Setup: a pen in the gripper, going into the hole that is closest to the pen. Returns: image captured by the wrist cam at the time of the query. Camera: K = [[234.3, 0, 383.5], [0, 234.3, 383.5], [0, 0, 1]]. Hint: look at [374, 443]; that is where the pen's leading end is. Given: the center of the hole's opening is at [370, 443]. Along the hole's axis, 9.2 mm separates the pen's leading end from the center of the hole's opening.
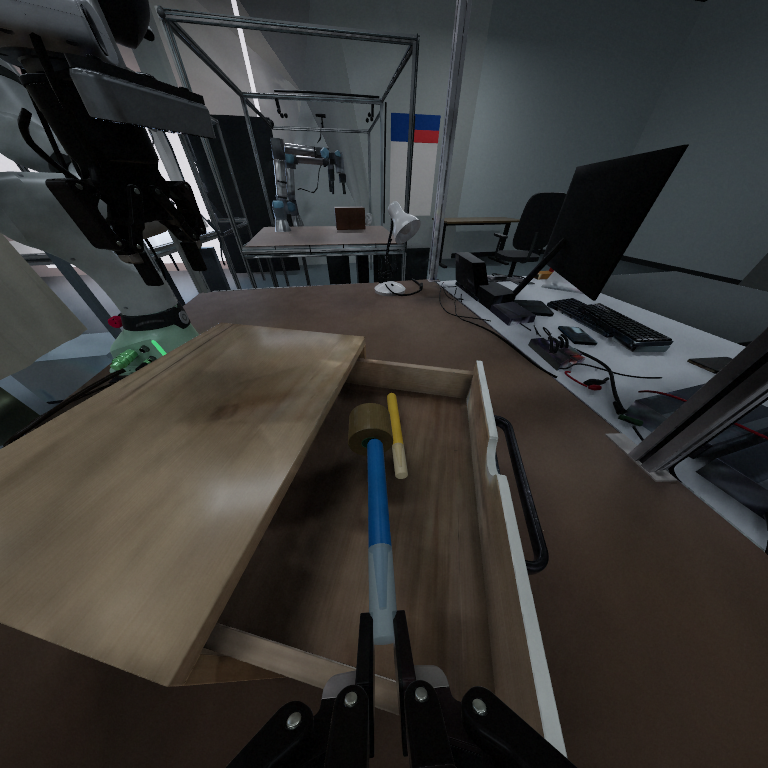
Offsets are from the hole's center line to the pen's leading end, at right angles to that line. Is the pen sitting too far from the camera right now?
No

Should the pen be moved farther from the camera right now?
Yes

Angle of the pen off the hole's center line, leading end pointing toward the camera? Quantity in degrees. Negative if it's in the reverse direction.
-8

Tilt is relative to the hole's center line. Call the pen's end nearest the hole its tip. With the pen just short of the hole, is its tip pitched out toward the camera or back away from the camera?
Back away from the camera

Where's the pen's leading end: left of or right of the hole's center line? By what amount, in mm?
right, 4 mm

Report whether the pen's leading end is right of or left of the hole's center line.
right
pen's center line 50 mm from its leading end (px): [376, 490]
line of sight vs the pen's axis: 46°
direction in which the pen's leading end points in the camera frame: [-0.07, -0.52, 0.85]
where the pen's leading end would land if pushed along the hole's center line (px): [374, 435]
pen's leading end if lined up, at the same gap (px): [371, 450]
